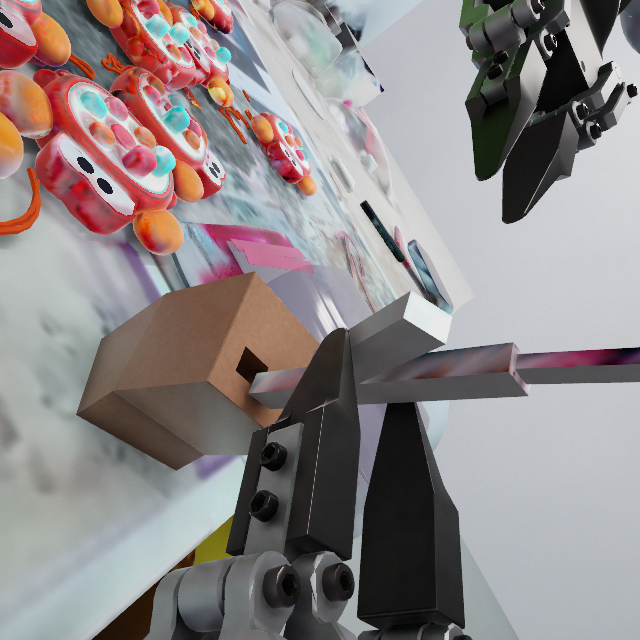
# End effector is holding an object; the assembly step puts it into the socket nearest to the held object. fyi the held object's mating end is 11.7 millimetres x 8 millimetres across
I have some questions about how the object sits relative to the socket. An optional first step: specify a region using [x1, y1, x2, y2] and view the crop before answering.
[150, 280, 320, 450]
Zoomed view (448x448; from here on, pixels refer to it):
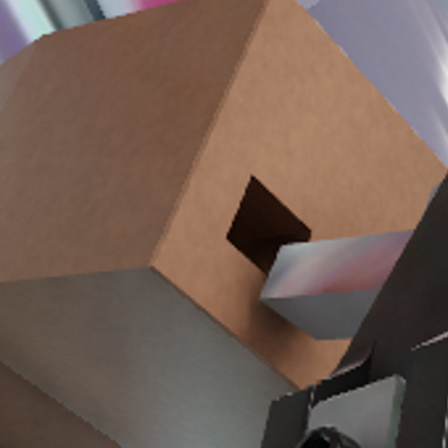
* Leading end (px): x=298, y=293
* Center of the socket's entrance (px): x=270, y=235
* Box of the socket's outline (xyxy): [225, 174, 312, 295]
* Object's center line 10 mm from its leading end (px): x=350, y=289
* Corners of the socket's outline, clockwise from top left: x=252, y=174, x=312, y=231, x=289, y=295, x=225, y=238
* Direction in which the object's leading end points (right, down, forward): [-0.73, 0.13, 0.67]
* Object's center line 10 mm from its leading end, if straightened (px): x=357, y=288
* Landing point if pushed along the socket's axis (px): x=282, y=294
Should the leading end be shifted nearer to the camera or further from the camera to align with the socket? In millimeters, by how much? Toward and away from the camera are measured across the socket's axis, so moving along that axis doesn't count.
1.4 mm nearer
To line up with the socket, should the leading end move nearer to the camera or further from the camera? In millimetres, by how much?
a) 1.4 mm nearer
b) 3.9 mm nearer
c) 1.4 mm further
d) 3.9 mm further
a
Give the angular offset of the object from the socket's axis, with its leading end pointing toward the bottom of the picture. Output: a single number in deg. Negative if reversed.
0
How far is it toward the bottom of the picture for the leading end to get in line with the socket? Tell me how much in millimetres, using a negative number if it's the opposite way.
-7.9
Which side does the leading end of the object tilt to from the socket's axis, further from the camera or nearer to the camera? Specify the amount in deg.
8° further
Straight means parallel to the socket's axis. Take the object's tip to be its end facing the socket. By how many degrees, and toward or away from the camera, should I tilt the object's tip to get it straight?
8 degrees, toward the camera.
